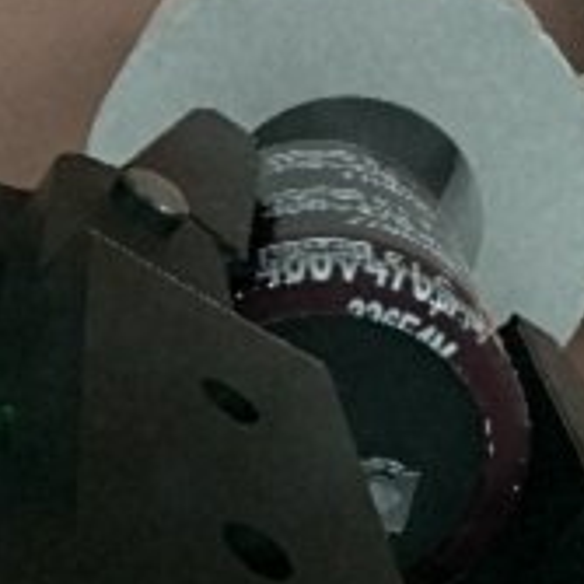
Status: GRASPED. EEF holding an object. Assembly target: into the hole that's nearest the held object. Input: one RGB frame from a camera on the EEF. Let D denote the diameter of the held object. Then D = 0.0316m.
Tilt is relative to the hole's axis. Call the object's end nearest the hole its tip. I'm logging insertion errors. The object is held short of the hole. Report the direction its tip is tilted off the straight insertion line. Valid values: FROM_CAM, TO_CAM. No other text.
FROM_CAM

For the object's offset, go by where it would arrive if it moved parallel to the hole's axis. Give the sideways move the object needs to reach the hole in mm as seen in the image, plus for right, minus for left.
+4 mm
